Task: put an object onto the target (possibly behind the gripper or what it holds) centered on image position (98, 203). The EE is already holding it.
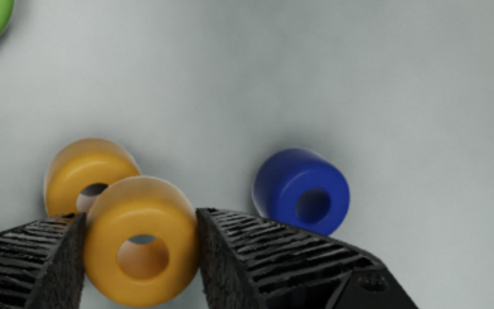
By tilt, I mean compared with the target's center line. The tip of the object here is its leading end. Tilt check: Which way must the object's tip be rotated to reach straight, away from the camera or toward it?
The tip must be rotated 4° toward the camera.

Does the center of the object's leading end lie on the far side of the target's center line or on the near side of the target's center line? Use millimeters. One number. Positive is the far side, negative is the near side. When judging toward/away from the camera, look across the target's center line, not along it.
3.6

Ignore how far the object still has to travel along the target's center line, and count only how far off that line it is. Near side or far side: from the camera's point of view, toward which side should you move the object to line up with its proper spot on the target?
Near side
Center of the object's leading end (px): x=141, y=222
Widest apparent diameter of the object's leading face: 103 px
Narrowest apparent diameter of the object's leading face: 94 px
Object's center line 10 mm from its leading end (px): x=142, y=240
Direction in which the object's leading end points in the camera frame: [-0.12, -0.26, 0.96]
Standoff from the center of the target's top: 11.7 mm
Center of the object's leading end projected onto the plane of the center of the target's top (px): x=134, y=204
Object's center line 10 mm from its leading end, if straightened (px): x=148, y=241
